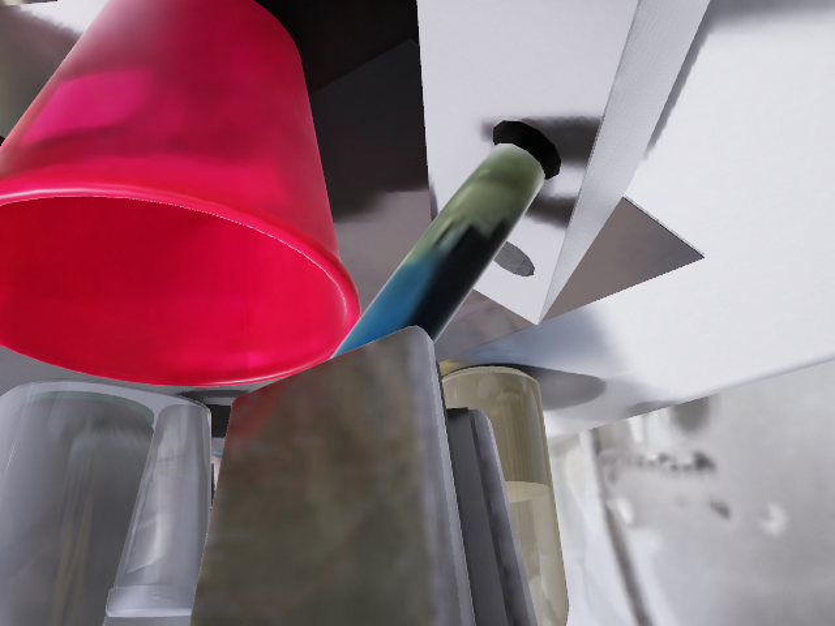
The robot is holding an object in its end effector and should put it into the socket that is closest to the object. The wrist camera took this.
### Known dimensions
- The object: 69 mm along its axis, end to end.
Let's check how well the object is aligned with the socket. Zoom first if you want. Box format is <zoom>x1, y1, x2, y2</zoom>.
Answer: <zoom>270, 20, 680, 430</zoom>
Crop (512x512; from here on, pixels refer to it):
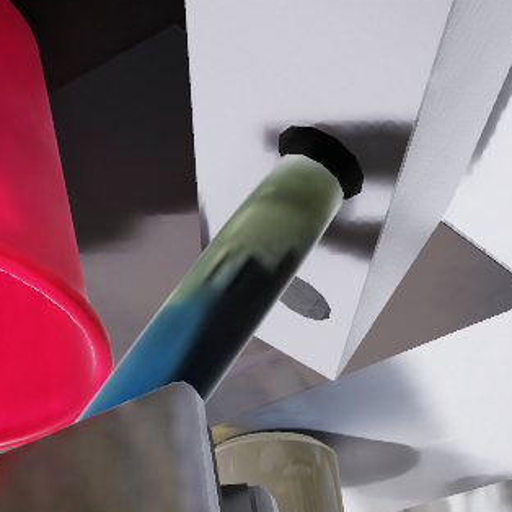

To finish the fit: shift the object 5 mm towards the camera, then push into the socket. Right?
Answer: No. That move goes the wrong way. Move the object 5 mm away from the camera. Then slide it straight in.

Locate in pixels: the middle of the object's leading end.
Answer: [309, 182]

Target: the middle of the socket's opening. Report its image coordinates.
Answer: [320, 163]

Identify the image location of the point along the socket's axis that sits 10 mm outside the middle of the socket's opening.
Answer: [280, 217]

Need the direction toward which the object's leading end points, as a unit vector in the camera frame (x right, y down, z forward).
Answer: [0.56, -0.77, 0.31]

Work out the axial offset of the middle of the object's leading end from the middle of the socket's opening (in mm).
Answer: 7 mm

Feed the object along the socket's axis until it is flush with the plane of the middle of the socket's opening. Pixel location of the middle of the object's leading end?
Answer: [336, 145]

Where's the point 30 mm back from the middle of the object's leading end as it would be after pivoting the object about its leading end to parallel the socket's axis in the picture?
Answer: [172, 368]

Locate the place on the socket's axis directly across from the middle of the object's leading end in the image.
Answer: [293, 199]
